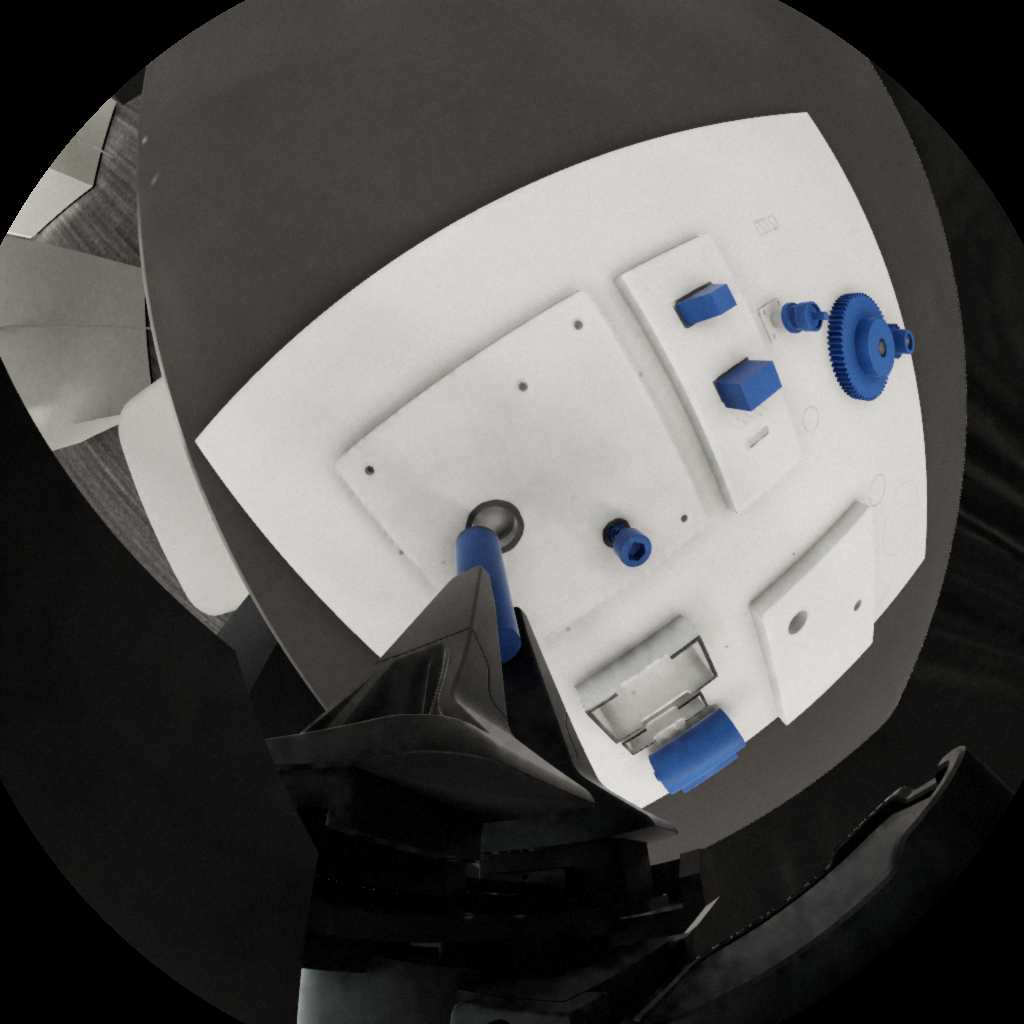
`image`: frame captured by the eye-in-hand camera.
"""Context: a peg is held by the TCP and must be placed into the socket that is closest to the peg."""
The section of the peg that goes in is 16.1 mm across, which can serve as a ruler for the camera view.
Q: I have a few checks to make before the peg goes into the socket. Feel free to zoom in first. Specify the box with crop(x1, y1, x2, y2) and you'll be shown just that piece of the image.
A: crop(410, 460, 570, 620)
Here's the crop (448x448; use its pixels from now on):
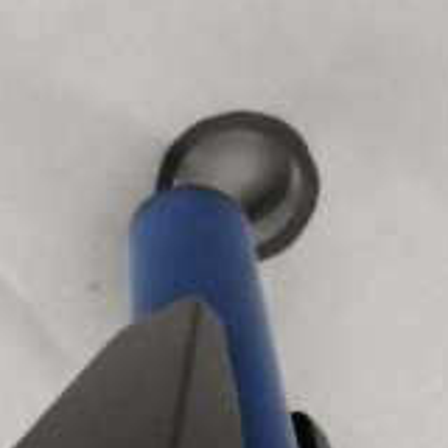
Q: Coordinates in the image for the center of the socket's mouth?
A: (237, 191)
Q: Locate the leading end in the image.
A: (188, 236)
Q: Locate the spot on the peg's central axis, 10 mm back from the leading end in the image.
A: (194, 280)
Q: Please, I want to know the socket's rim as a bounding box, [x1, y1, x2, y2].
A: [173, 130, 301, 250]
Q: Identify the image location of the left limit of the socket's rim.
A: (174, 206)
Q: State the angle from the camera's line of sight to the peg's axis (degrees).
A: 33
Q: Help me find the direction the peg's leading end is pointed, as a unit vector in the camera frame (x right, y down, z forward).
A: [-0.14, -0.46, 0.87]
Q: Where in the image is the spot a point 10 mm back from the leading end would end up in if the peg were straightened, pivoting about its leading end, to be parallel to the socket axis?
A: (193, 268)
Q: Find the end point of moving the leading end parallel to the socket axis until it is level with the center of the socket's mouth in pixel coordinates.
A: (185, 218)
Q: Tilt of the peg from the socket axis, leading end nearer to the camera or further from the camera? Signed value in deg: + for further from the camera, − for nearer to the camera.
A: -9
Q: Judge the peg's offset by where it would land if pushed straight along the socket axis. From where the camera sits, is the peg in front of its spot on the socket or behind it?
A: behind
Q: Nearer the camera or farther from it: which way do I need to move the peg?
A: Nearer the camera.
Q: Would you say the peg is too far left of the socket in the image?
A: Yes
